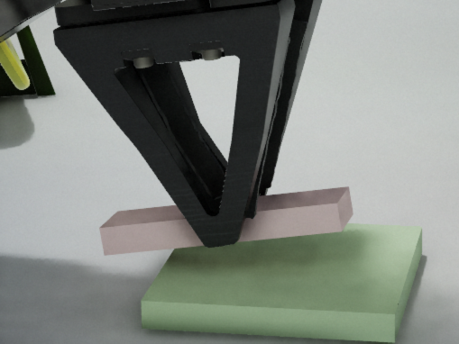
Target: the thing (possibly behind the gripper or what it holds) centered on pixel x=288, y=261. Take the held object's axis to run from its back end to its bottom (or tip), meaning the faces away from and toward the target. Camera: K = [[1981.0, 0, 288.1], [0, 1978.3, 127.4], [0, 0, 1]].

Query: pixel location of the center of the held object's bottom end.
[228, 234]
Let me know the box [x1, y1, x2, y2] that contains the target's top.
[139, 215, 423, 314]
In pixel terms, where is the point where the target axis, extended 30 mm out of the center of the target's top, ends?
[287, 170]
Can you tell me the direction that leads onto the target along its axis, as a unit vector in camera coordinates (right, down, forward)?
[0.01, 0.96, 0.29]
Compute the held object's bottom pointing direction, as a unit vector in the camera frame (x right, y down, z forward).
[0.16, 0.97, 0.20]
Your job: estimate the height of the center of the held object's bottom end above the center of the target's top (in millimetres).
9
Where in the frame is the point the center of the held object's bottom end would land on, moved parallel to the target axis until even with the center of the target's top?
[229, 263]
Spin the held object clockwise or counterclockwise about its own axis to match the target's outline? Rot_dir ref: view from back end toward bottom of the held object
Counterclockwise
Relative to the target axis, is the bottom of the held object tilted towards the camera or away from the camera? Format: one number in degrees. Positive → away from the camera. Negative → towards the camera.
-6
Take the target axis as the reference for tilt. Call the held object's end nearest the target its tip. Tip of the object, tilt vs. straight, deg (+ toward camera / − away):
6°
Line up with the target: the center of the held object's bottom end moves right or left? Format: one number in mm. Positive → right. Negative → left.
18
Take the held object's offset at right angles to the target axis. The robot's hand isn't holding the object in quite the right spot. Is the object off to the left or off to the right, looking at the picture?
It's off to the left.
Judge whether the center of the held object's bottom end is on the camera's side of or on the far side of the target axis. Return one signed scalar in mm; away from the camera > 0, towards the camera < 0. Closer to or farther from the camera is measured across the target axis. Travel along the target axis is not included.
-1
